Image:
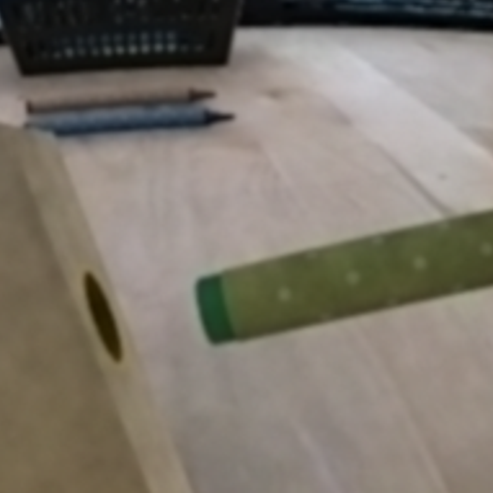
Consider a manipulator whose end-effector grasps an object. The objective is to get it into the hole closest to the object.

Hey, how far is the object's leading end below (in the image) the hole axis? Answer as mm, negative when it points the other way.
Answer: 3.2
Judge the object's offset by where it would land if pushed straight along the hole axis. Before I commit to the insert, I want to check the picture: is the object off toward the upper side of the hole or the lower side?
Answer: It's off toward the lower side in the picture.
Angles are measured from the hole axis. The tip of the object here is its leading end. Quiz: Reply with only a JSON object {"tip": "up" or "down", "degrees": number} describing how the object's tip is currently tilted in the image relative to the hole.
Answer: {"tip": "up", "degrees": 5}
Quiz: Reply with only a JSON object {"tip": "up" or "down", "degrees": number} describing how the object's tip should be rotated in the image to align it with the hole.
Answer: {"tip": "down", "degrees": 5}
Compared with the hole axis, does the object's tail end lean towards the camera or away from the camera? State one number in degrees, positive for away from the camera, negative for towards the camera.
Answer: -3
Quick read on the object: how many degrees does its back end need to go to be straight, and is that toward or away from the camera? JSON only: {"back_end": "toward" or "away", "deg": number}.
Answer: {"back_end": "away", "deg": 3}
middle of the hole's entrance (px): (103, 317)
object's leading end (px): (203, 312)
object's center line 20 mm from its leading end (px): (388, 270)
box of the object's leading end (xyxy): [193, 278, 213, 347]
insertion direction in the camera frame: [-0.93, 0.31, 0.20]
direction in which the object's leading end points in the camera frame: [-0.95, 0.21, 0.24]
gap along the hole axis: 10.7 mm
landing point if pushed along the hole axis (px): (111, 345)
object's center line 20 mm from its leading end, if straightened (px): (381, 253)
